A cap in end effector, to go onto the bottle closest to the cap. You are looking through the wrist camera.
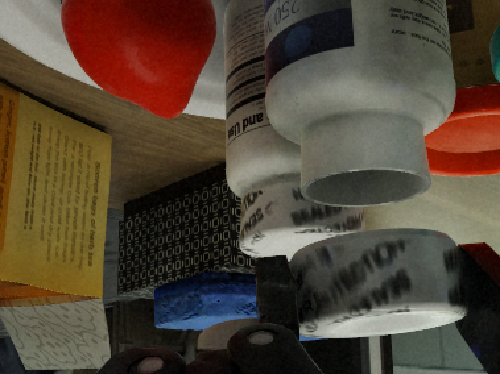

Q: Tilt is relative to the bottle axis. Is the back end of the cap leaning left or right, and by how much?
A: Right, 4°
